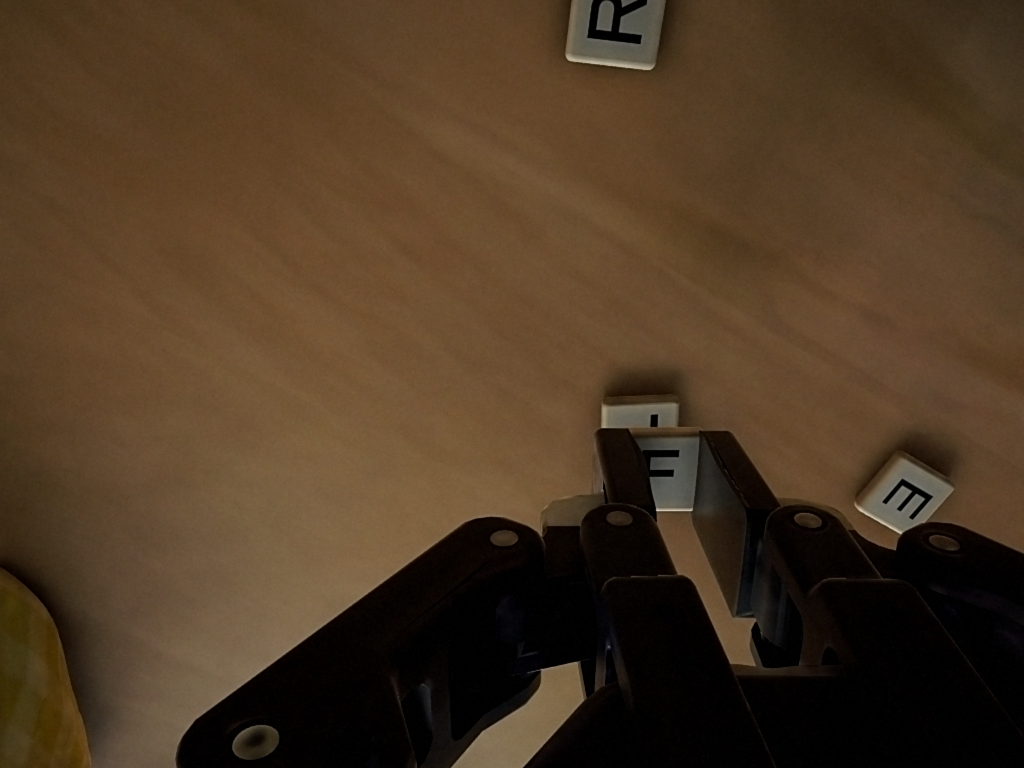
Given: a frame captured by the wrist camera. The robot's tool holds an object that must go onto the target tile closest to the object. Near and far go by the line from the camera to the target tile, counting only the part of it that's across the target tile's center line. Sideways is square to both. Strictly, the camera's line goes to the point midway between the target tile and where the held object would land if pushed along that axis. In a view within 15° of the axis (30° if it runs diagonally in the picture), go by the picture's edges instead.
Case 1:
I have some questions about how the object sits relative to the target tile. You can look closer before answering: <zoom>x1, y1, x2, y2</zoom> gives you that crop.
<zoom>530, 300, 750, 520</zoom>
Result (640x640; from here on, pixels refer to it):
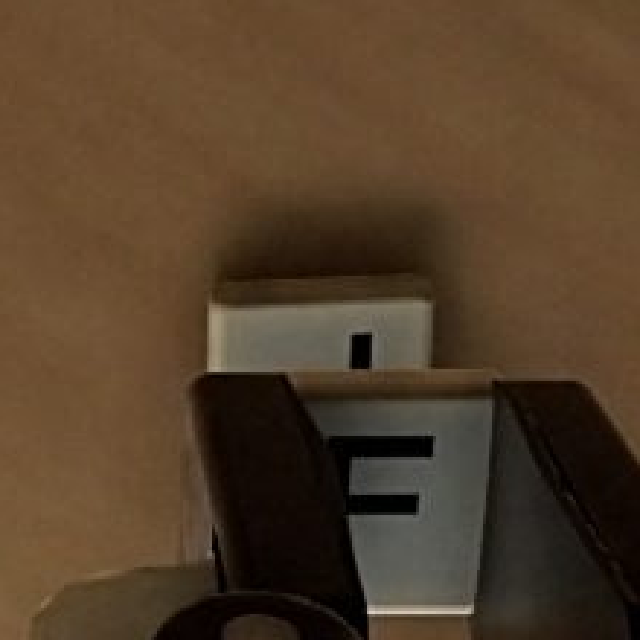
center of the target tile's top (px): (322, 395)
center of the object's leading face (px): (369, 481)
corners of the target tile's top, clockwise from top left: (213, 297), (439, 287), (428, 489), (209, 499)
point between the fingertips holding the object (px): (374, 497)
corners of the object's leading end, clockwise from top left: (248, 365), (505, 364), (485, 592), (238, 593)
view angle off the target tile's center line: 28°
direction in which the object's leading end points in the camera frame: [0.00, -0.35, 0.94]
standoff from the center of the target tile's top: 23 mm
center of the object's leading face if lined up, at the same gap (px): (383, 530)
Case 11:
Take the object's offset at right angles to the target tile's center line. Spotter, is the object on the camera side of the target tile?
Yes
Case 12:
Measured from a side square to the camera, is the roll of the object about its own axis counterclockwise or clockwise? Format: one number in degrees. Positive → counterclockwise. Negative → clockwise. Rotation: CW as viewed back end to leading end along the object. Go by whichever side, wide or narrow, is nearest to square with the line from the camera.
-22
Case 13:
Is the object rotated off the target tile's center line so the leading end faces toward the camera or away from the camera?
away
